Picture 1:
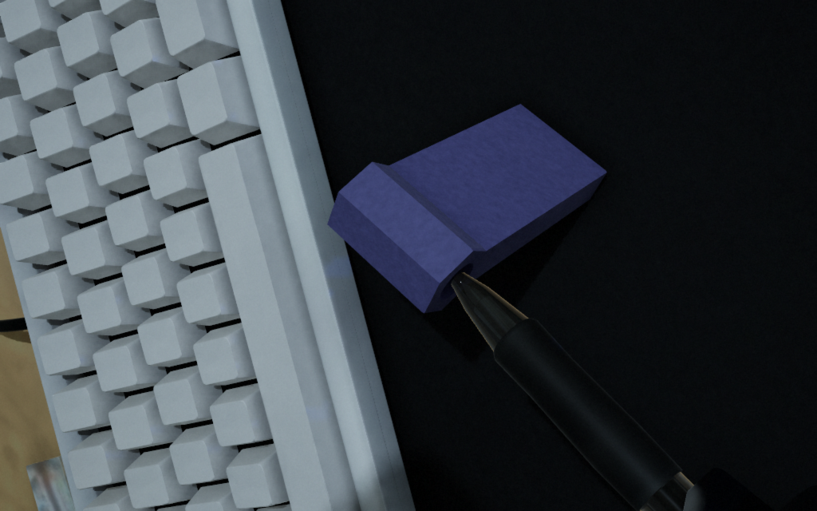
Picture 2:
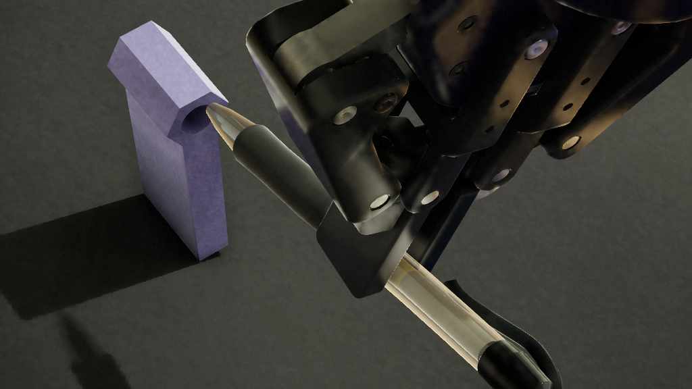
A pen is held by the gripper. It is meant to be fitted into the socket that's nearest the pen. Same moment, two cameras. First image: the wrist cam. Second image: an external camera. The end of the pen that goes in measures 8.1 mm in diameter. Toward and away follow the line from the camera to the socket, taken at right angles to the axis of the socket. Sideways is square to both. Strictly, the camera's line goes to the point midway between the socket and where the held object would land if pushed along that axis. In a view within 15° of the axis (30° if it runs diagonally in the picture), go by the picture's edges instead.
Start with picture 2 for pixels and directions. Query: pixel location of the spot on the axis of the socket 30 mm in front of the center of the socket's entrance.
(261, 194)
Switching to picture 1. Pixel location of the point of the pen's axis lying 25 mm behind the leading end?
(542, 366)
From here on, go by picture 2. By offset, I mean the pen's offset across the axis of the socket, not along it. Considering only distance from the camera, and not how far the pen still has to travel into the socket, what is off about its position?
It is too close to the camera
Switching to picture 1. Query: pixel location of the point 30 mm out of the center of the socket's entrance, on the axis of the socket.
(566, 380)
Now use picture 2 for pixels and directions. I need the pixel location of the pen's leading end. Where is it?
(211, 108)
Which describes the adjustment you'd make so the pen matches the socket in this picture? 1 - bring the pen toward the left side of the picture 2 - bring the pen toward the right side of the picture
1
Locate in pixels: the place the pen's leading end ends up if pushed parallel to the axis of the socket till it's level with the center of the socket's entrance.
(209, 105)
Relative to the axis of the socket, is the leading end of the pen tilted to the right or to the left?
left
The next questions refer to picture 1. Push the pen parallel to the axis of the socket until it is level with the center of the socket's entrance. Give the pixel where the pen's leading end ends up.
(454, 275)
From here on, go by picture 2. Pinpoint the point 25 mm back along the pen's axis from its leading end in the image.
(267, 157)
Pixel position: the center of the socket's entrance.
(197, 119)
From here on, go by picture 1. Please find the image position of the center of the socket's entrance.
(456, 281)
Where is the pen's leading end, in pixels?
(458, 279)
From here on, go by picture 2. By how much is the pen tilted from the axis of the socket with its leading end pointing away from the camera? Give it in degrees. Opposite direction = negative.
7
